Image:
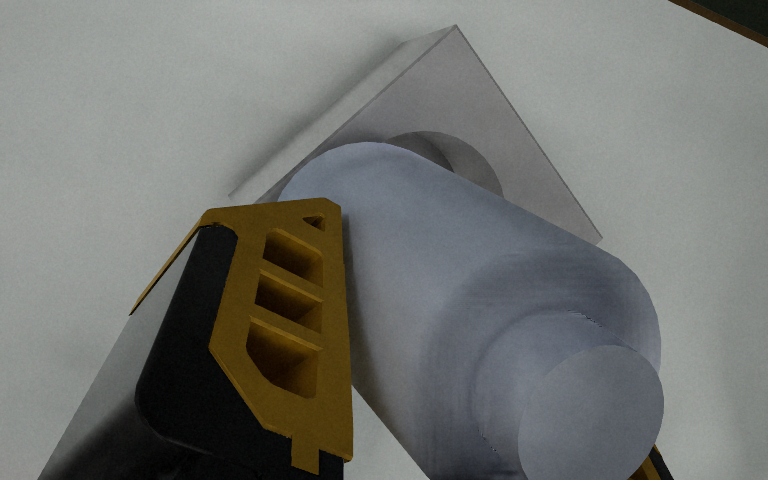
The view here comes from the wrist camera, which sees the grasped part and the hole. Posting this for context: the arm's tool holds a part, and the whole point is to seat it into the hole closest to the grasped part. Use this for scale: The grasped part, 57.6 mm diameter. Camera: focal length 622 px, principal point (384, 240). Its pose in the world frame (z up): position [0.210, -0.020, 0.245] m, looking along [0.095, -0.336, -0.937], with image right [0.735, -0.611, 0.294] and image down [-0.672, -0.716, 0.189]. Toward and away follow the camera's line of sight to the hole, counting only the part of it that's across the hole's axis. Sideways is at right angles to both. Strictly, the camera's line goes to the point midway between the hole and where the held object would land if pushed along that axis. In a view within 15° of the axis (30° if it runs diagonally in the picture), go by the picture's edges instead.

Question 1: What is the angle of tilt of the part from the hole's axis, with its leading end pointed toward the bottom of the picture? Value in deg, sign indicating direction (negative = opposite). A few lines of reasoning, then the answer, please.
Leading end at (367, 242)
50 mm back along its center line: (429, 292)
If it were straight, that would be at (429, 286)
The difference has a component of 5.1 px toward the bottom of the picture
At about 4.63 px/mm, that's 5.1 / 4.63 = 1.1 mm
Its back end leans asin(1.1 / 50) = 1° that way, so its leading end points toward the top of the picture
Answer: -1
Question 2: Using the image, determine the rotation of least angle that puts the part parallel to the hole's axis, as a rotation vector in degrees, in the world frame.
[-1, 1, 0]
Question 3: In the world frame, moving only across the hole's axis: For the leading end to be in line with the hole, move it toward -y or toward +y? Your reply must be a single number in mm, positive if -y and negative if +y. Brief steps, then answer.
Move toward the bottom of the picture ≈ -13.1 mm, along [-0.95, -0.32, 0.00]
Move away from the viewer ≈ 20.8 mm, along [0.32, -0.95, 0.00]
y: -13.1 × -0.32 + 20.8 × -0.95 = -15.6 mm
Answer: 15.6
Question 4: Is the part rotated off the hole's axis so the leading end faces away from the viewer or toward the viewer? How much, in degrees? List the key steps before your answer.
If it were straight, the part would be seen about 19° from end-on
It's seen about 20° from end-on
Its back end leans 20 - 19 = 1° away from the viewer, so its leading end points toward the viewer
Answer: 1 deg toward
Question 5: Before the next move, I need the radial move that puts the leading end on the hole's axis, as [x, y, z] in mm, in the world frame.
[19.2, -15.4, 0.0]
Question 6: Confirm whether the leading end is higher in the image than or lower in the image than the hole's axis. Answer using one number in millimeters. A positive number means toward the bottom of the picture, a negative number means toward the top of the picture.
13.1
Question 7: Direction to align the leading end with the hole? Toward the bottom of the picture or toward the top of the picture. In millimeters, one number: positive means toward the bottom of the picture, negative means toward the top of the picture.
-13.1
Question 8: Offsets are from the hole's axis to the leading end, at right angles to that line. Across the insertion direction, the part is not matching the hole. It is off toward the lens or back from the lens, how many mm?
Toward the lens, 20.8 mm.
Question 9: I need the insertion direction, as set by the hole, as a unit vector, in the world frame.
[0.00, 0.00, -1.00]
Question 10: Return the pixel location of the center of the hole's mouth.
(422, 225)
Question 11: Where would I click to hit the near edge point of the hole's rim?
(344, 179)
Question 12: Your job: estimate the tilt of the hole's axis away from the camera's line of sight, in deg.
23
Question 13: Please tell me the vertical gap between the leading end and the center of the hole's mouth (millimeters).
19.6
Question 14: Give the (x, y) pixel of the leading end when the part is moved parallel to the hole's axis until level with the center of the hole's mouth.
(350, 230)
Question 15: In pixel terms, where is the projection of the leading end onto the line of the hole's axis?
(445, 236)
